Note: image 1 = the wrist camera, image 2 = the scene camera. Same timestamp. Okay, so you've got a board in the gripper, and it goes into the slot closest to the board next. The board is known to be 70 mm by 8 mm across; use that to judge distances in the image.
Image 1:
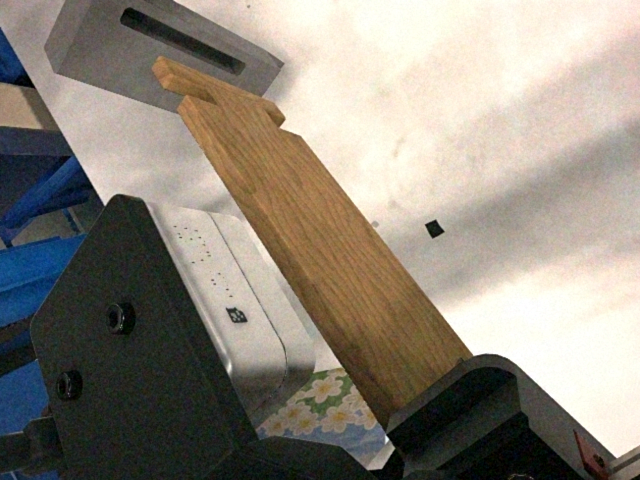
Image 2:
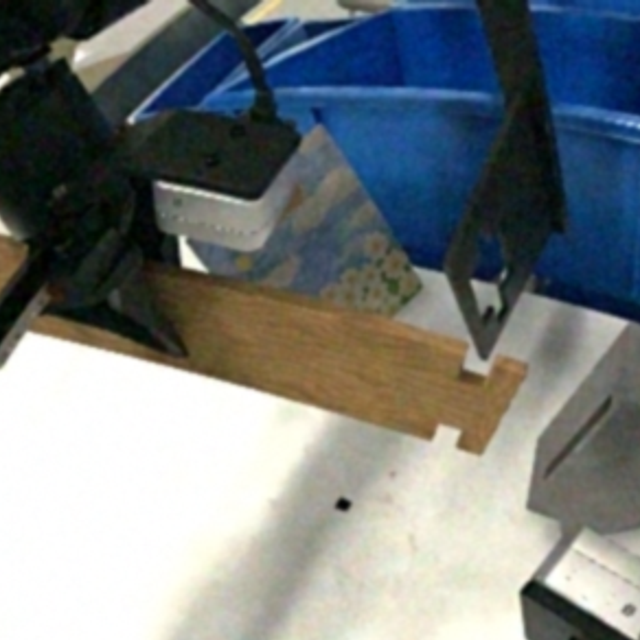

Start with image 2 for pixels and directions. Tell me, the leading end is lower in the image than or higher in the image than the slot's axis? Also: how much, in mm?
Lower, 0.5 mm
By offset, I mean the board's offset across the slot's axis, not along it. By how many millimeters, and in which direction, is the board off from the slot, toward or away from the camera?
1.8 mm toward the camera
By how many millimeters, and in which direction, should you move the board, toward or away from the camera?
1.8 mm away from the camera
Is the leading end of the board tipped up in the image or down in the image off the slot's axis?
Up
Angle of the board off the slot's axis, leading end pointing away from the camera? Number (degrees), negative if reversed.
-3
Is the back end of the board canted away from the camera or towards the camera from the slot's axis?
Away
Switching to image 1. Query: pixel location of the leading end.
(218, 87)
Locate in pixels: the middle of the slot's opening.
(189, 45)
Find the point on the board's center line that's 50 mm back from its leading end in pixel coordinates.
(272, 161)
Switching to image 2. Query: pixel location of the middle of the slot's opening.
(575, 440)
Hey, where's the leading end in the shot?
(503, 414)
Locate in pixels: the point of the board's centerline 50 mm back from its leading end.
(398, 381)
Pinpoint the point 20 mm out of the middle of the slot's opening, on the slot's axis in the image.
(537, 425)
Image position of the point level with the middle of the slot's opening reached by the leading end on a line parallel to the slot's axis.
(576, 442)
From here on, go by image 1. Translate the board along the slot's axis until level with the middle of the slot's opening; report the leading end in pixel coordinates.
(189, 42)
